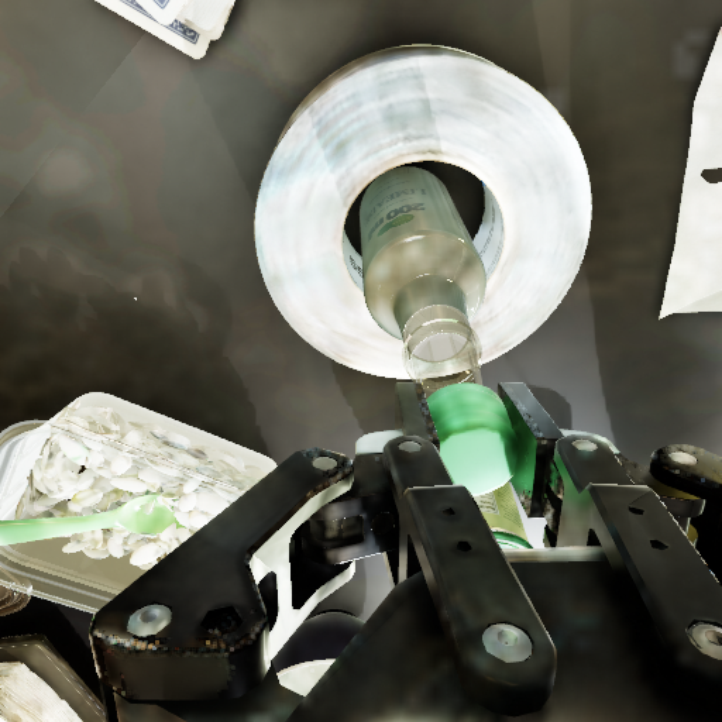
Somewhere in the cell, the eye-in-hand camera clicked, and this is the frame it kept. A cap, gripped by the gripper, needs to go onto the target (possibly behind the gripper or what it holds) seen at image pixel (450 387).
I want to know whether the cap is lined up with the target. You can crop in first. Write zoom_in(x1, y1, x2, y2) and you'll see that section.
zoom_in(380, 330, 540, 490)
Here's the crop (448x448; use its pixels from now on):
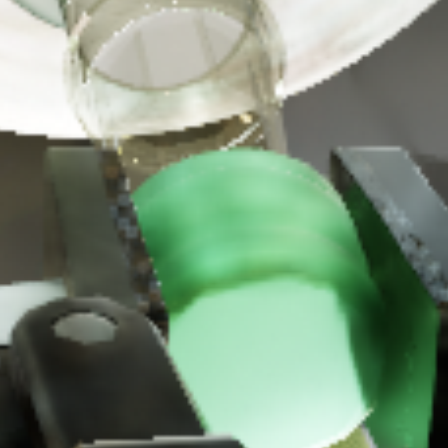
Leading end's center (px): (227, 250)
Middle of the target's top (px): (197, 161)
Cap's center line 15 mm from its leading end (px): (254, 348)
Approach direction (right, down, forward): [-0.02, -0.54, 0.84]
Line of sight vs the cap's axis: 39°
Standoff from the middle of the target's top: 11.3 mm
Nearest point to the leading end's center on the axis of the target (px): (214, 227)
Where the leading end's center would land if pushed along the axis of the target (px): (209, 183)
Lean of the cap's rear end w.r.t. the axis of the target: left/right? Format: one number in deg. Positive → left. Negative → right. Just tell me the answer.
-1
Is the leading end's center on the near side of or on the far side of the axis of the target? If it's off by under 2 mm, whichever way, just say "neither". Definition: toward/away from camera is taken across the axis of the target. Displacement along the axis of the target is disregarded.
Far side
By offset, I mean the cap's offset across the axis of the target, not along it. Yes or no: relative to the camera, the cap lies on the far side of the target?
Yes
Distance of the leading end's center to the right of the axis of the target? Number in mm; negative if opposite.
0.7
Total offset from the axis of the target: 3.3 mm
